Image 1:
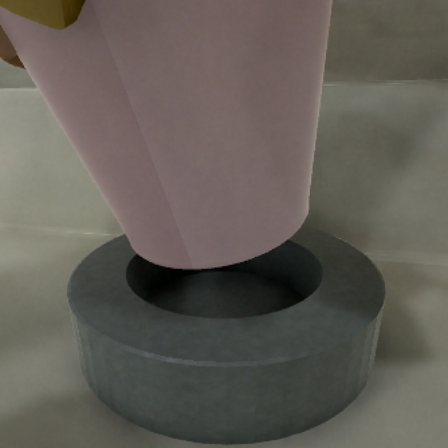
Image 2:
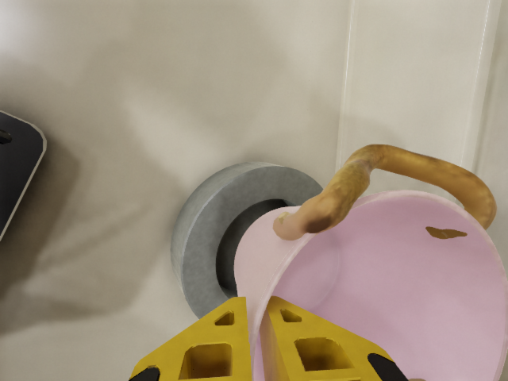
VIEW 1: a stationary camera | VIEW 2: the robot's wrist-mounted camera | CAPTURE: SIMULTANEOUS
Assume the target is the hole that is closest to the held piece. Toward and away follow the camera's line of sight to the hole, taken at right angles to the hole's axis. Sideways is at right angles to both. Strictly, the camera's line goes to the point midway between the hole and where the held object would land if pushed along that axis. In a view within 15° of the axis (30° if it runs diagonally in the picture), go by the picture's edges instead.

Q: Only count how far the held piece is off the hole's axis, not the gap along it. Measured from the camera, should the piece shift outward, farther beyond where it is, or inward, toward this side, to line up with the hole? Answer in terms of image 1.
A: Inward

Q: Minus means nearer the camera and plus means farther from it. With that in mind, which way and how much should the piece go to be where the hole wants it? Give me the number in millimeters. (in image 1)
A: -2.4 mm

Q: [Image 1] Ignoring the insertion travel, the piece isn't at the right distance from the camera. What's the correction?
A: Bring it closer to the camera.

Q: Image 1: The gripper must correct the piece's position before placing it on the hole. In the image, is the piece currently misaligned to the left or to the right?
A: To the left

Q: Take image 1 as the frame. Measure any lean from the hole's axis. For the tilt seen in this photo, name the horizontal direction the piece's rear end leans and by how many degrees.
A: Left, 9.9°

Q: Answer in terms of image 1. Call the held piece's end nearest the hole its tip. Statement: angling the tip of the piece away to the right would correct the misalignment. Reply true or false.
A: false

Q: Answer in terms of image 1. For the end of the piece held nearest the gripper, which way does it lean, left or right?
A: left

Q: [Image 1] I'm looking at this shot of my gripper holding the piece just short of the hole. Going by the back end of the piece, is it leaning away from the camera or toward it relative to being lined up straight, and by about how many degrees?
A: Toward the camera, 9.4°

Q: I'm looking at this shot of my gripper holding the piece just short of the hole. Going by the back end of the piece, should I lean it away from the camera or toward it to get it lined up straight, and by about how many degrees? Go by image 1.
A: Away from the camera, 9.4°
